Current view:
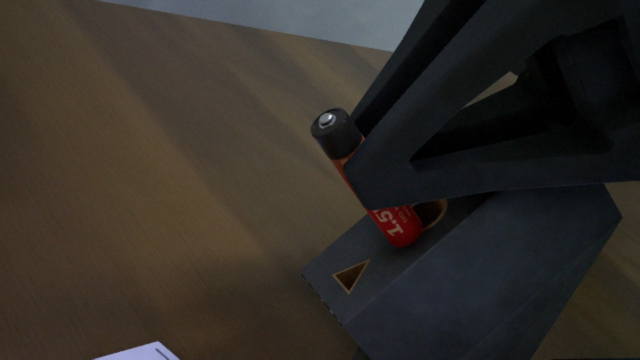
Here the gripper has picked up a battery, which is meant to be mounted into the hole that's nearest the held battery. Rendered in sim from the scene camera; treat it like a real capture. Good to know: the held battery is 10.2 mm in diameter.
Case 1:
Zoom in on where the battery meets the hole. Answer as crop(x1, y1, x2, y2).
crop(350, 160, 470, 280)
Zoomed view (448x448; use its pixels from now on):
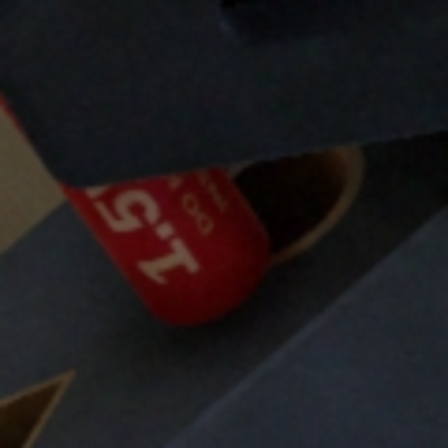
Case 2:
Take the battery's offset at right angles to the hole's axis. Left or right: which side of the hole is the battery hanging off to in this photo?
left
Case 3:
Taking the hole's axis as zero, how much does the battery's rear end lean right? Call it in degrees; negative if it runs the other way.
1
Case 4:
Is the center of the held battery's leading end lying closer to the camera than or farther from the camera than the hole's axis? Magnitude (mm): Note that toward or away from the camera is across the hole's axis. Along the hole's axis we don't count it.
Closer, 4 mm
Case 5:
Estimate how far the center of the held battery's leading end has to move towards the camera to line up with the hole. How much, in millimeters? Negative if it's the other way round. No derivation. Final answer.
-4
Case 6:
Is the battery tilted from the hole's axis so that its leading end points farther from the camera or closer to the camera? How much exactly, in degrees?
Farther, 6 deg
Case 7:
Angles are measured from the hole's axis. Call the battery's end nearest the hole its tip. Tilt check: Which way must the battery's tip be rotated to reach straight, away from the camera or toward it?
The tip must be rotated 6° toward the camera.
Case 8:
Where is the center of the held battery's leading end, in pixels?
(210, 274)
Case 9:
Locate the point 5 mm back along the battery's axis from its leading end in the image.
(179, 230)
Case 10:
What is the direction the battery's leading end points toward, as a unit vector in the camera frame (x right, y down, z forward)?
[0.50, 0.67, 0.55]
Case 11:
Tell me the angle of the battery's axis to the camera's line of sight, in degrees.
51 deg
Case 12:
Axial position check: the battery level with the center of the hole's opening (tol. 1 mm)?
Yes
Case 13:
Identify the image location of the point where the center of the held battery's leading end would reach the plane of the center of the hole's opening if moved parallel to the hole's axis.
(214, 280)
